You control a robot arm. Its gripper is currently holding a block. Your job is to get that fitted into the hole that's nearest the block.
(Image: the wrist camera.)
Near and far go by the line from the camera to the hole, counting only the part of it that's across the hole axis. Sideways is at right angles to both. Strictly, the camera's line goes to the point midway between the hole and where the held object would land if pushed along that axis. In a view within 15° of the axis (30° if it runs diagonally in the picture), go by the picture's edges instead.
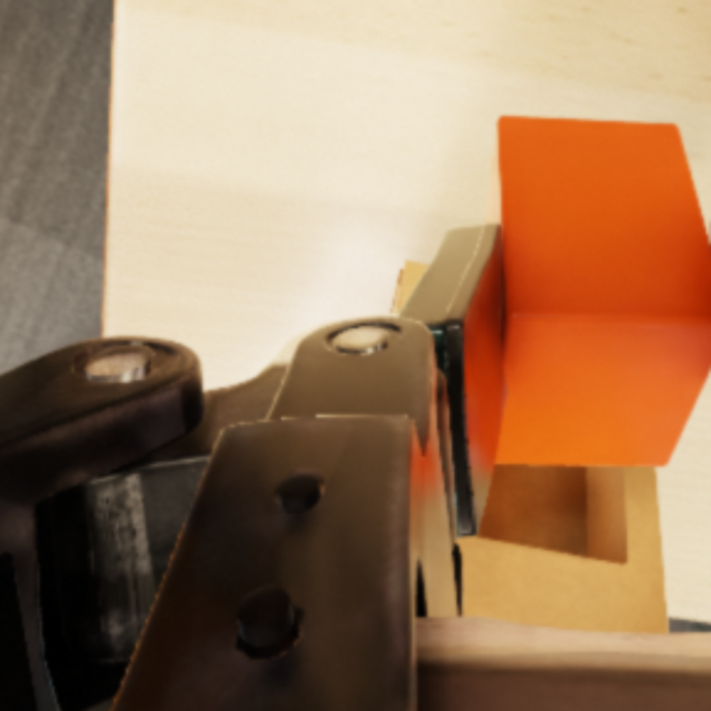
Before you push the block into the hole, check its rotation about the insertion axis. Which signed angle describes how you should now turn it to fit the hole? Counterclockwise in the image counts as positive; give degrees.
-6.0°
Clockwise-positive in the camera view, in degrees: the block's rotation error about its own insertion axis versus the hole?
-6.0°
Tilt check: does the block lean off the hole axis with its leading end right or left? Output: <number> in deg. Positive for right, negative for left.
7.1
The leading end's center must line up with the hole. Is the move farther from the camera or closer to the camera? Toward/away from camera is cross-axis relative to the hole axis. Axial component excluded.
Farther
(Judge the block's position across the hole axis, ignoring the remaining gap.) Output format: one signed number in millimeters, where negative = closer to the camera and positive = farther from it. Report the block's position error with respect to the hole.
-2
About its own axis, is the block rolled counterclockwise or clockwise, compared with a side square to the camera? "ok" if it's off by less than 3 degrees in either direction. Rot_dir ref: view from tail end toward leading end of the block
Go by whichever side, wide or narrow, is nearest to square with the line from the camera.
Counterclockwise
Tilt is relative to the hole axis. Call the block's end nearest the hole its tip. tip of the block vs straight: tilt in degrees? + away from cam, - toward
+5.7°
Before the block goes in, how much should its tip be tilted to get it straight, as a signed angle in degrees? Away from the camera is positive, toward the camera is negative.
-5.7°
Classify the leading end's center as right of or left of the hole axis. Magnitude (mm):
3 mm left
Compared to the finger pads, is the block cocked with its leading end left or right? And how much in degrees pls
10.6 degrees left
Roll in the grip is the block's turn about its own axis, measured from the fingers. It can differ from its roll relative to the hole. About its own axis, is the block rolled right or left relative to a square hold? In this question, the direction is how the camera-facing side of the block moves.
Right
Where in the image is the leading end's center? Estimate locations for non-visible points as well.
(565, 358)
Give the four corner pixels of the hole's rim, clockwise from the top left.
(475, 338), (619, 369), (628, 565), (455, 533)
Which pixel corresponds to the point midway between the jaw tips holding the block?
(605, 300)
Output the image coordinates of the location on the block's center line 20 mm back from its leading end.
(584, 281)
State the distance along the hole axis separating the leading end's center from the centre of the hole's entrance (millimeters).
26
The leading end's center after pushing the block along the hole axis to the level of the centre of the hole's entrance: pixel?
(523, 442)
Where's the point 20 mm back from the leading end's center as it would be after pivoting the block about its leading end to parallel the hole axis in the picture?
(605, 280)
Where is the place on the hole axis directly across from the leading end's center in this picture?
(589, 359)
